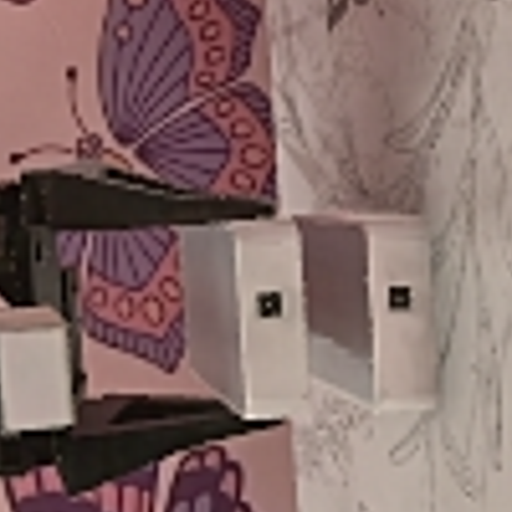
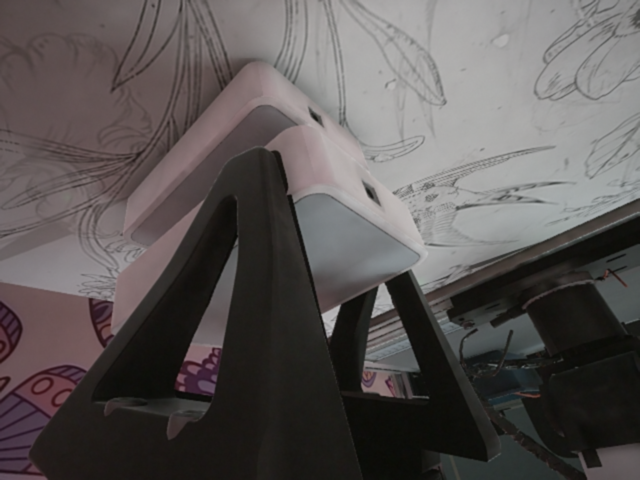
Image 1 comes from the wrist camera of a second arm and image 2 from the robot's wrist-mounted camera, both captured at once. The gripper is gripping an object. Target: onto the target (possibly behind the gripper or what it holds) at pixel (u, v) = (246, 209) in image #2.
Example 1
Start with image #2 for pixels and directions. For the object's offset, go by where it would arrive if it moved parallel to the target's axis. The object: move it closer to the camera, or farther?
Farther

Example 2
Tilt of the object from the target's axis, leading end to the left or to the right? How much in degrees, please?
1.1° left

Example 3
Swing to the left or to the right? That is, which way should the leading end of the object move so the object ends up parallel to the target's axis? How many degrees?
1.1° right

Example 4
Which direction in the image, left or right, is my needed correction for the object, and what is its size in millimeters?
Left, 5.1 mm

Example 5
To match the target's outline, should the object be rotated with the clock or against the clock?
against

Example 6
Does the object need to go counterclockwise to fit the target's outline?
Yes

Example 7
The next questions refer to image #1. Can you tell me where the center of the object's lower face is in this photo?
(268, 301)

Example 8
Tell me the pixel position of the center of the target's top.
(328, 304)

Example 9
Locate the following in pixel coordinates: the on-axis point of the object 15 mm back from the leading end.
(228, 304)

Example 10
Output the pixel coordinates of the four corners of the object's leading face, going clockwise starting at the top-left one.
(231, 206), (301, 218), (314, 419), (241, 367)

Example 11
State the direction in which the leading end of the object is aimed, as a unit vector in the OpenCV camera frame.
[1.00, -0.07, 0.02]

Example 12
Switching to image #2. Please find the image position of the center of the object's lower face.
(263, 243)

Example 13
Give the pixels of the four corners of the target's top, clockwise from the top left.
(263, 85), (379, 178), (238, 276), (114, 240)

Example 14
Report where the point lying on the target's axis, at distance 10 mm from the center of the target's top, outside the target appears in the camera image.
(248, 228)

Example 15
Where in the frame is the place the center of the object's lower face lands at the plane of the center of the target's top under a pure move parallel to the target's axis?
(256, 193)

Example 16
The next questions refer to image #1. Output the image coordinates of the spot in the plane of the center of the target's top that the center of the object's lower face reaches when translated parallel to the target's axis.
(336, 297)

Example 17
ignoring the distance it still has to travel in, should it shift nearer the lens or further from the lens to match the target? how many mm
further from the lens, 11.1 mm

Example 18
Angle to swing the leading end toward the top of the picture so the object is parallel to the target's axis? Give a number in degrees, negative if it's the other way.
-1.0
